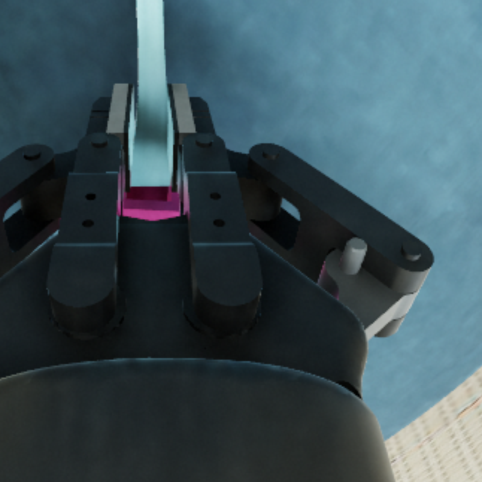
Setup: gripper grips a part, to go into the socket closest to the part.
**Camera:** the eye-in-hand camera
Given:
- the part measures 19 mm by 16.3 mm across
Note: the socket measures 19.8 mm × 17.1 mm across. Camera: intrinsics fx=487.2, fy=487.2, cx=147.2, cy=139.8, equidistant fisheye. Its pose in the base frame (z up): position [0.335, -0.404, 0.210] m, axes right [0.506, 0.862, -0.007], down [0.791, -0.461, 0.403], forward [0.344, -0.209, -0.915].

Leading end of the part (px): (147, 174)
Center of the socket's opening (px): (148, 187)
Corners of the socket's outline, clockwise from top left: (127, 173), (169, 176), (171, 201), (124, 198)
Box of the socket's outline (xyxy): [124, 173, 171, 201]
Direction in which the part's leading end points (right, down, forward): [0.02, 0.92, 0.39]
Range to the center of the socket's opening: 18.8 cm
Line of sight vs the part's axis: 63 degrees
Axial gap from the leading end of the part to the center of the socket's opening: 4 mm
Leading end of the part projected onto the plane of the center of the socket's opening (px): (147, 184)
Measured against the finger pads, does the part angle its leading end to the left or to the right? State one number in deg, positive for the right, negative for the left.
1
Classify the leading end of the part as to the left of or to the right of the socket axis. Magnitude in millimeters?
0 mm
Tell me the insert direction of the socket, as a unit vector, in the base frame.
[0.83, -0.55, 0.00]
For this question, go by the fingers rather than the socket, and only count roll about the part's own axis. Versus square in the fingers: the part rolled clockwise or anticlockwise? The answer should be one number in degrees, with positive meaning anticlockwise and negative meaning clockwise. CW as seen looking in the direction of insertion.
0
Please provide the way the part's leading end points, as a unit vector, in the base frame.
[0.87, -0.49, 0.02]
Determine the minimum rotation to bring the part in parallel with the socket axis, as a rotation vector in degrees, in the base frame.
[1, 1, -4]
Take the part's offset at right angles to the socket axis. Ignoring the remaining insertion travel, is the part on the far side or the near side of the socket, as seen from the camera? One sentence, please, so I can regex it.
It is on the far side.
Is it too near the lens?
No
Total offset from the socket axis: 2 mm
